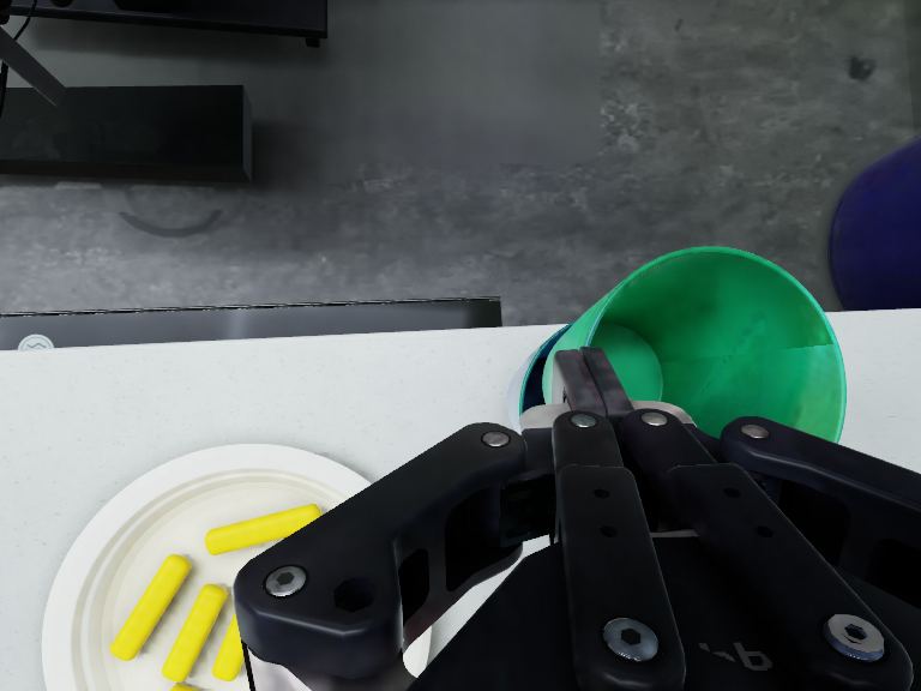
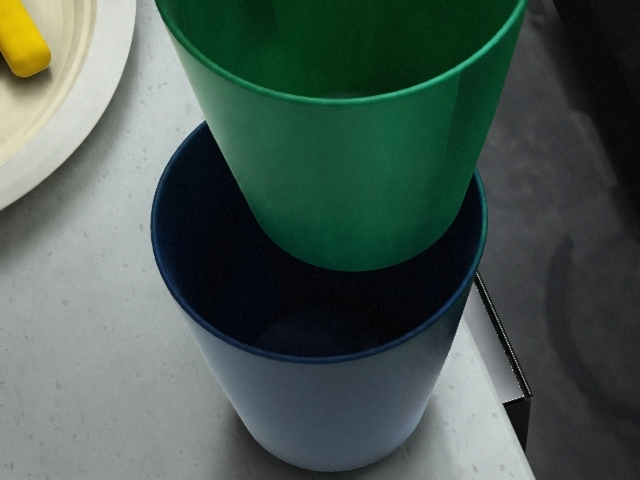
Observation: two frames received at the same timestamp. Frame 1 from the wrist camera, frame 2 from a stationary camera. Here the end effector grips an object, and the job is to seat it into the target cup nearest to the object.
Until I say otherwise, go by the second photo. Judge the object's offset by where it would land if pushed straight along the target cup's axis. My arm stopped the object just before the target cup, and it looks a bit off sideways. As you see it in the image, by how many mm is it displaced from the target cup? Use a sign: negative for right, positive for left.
-9.3 mm
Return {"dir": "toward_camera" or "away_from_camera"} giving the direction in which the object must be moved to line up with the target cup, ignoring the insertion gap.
{"dir": "toward_camera"}
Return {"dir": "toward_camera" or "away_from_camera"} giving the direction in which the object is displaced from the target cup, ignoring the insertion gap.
{"dir": "away_from_camera"}
